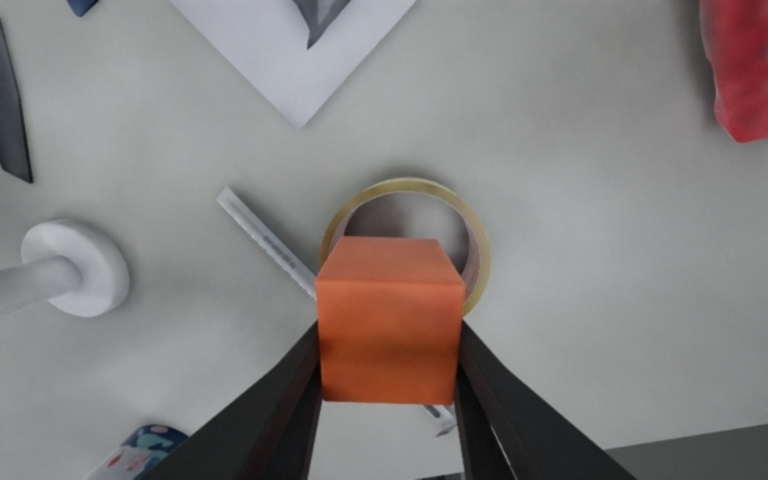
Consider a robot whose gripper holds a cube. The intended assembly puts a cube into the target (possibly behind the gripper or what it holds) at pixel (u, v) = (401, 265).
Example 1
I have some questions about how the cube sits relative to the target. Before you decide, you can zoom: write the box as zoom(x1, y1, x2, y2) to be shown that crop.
zoom(200, 110, 500, 410)
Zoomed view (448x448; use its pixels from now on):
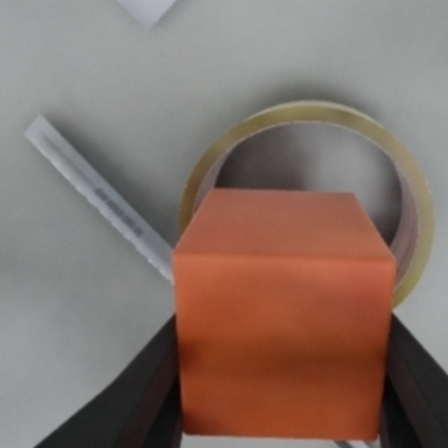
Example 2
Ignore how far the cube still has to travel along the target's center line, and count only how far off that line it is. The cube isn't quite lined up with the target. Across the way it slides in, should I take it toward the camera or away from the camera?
toward
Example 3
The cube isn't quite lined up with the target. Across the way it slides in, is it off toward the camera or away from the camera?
away
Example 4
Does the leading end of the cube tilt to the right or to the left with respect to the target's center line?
Left
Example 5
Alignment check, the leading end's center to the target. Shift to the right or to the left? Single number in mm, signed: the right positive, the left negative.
5
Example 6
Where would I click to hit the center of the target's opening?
(300, 231)
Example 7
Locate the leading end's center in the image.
(280, 259)
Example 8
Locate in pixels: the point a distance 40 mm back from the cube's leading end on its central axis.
(278, 331)
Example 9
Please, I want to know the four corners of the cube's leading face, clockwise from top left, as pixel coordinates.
(207, 187), (356, 190), (345, 325), (211, 321)
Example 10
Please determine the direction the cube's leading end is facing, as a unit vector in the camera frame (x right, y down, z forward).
[0.02, -0.29, 0.96]
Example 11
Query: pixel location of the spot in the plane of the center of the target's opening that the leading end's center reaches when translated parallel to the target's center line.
(281, 255)
